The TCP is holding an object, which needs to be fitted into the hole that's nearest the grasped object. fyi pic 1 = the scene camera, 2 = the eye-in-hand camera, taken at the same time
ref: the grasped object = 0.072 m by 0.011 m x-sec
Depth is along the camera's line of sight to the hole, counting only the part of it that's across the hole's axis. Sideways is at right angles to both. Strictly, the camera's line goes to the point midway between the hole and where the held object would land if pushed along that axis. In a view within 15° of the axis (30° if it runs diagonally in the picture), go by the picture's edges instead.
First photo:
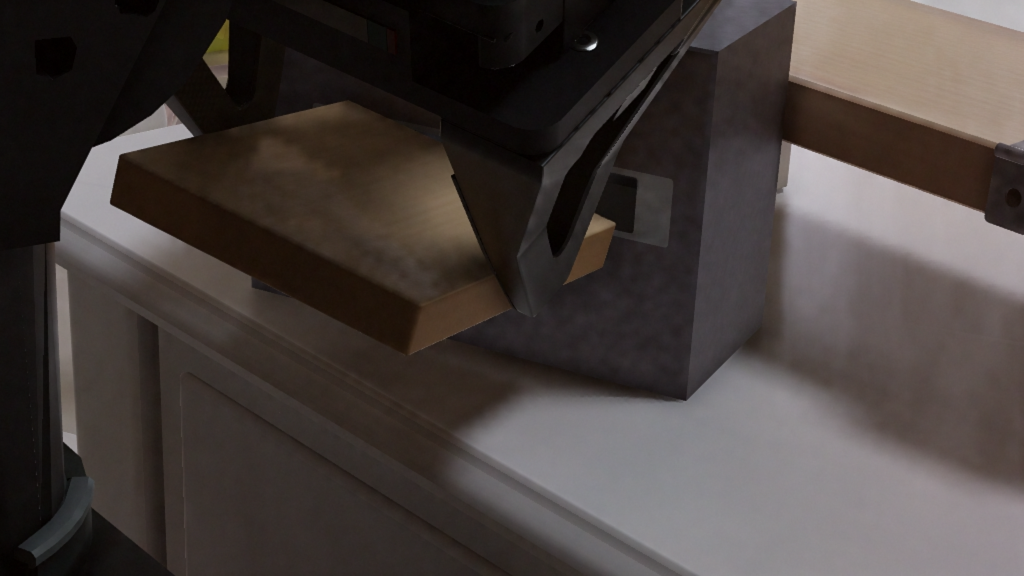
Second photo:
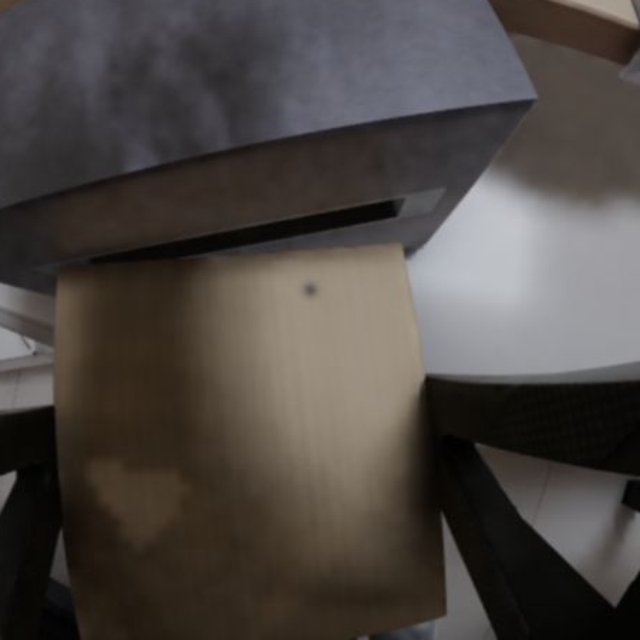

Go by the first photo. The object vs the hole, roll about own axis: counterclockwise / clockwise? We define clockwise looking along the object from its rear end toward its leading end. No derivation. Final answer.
clockwise
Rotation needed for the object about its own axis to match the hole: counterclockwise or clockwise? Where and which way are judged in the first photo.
counterclockwise
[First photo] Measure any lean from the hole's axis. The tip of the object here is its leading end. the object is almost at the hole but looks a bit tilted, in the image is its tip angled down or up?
its tip is angled down.
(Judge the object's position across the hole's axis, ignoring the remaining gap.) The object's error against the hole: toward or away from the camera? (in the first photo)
Away
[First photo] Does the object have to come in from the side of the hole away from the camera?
Yes
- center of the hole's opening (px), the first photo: [484, 172]
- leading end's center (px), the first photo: [472, 181]
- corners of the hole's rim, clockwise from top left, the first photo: [343, 114], [637, 178], [633, 234], [342, 167]
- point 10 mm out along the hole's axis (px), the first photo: [463, 185]
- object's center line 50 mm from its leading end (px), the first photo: [346, 222]
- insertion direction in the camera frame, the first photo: [0.45, -0.33, 0.83]
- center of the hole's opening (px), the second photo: [227, 240]
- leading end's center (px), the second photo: [228, 263]
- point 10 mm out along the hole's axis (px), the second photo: [233, 287]
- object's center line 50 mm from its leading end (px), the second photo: [248, 509]
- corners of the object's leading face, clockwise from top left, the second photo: [57, 264], [402, 241], [387, 259], [76, 280]
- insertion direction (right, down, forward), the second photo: [-0.16, -0.94, 0.29]
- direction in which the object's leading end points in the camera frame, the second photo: [-0.09, -0.91, 0.40]
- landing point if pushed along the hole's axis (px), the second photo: [225, 242]
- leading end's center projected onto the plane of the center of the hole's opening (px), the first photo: [482, 175]
